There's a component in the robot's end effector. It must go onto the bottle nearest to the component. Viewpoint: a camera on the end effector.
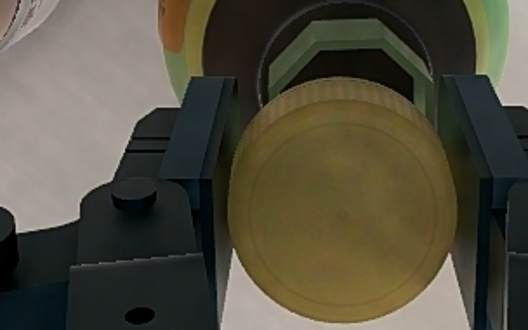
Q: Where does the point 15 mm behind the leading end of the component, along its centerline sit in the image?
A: (342, 212)

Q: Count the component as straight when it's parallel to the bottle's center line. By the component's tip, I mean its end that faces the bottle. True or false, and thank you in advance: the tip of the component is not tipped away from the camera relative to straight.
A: False

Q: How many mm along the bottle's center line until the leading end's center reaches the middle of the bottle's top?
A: 5 mm

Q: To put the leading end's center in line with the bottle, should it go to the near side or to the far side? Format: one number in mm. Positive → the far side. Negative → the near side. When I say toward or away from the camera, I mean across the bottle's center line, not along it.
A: -8

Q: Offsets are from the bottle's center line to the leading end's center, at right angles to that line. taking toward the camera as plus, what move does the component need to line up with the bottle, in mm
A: +8 mm

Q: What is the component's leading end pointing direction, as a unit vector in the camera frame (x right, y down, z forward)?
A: [0.02, -0.10, 0.99]

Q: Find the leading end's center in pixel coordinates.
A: (339, 183)

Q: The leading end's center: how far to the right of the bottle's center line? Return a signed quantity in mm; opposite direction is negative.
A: -3

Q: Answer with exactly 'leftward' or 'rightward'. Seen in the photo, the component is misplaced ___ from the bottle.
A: leftward

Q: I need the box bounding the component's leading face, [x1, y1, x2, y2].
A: [230, 75, 448, 288]

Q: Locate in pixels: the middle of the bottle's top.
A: (351, 119)

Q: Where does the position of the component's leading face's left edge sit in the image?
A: (232, 201)

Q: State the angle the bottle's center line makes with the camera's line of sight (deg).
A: 19 deg
